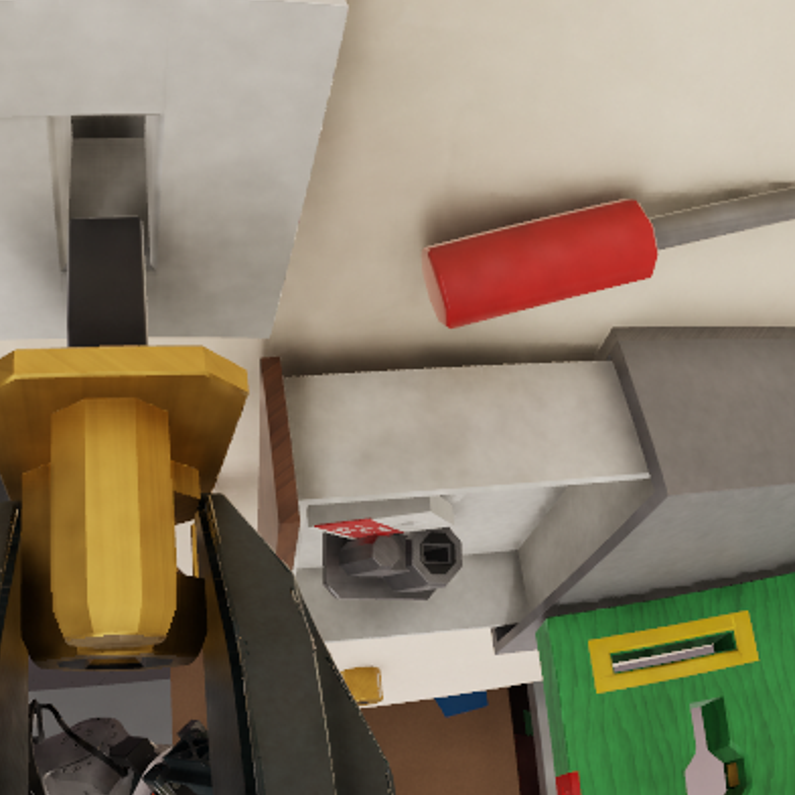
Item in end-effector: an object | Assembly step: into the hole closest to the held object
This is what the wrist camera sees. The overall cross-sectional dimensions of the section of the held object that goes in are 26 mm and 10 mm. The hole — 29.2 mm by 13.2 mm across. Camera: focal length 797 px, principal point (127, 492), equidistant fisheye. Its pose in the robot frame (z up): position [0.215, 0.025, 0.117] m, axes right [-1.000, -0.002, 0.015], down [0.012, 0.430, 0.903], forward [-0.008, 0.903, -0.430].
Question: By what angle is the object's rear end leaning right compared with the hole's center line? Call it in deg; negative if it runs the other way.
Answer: 1
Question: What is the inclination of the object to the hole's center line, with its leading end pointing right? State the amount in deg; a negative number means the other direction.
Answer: -1
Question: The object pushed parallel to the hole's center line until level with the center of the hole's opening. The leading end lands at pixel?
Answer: (105, 249)
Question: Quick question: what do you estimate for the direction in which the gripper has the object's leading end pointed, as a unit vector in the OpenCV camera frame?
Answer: [-0.03, -0.95, 0.32]
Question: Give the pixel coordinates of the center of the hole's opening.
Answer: (106, 200)
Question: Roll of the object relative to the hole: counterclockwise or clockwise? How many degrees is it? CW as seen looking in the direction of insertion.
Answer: clockwise, 1°
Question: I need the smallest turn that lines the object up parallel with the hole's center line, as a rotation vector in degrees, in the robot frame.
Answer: [7, 1, 0]
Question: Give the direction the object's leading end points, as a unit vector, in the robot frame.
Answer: [0.02, -0.12, -0.99]
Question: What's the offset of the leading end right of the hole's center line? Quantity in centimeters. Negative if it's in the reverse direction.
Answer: -0.02
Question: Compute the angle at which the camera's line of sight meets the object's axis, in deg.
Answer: 55°
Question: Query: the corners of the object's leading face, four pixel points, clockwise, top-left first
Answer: (67, 213), (142, 211), (137, 311), (75, 313)
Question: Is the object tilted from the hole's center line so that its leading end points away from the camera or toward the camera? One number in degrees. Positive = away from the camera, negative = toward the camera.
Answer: -7
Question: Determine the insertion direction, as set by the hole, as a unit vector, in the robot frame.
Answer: [0.00, 0.00, -1.00]
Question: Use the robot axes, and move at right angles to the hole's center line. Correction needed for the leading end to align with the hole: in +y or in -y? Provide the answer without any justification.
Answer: -y
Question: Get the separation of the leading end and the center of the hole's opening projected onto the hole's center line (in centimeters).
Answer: 0.35 cm
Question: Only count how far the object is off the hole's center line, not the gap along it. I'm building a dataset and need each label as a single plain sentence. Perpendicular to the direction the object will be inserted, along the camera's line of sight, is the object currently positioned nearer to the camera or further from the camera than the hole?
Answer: It is positioned further from the camera.
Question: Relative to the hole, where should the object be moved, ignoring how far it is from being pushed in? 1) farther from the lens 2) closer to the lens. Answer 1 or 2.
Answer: 2
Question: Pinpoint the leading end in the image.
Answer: (105, 266)
